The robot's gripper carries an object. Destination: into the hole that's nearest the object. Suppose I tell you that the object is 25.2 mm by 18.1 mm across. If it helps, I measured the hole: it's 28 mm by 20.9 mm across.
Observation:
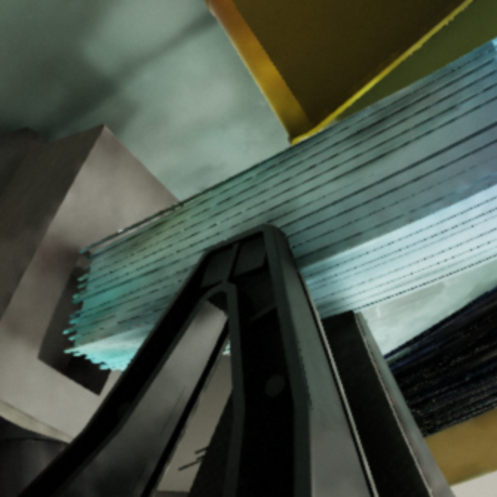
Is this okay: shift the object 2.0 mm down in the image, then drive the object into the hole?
Not yet. Swing the object's tail end 14° down in the image, pivoting on its leading end. Turn it 5° clockwise, as seen from its tail end. Then make that move, and slide it straight in.
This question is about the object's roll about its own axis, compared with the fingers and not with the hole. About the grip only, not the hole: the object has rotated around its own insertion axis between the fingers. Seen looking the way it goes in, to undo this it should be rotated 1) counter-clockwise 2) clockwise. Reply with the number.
2
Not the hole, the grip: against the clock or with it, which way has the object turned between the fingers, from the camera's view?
against
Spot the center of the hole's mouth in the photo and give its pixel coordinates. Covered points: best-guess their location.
(91, 323)
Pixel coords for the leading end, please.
(99, 314)
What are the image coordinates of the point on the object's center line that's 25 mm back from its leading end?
(178, 284)
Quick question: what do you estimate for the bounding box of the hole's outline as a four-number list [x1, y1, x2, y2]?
[32, 246, 142, 397]
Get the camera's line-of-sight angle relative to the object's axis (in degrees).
40
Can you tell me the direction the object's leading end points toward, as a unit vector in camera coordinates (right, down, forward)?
[-0.75, 0.44, 0.49]
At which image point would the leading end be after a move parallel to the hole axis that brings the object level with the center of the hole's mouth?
(88, 314)
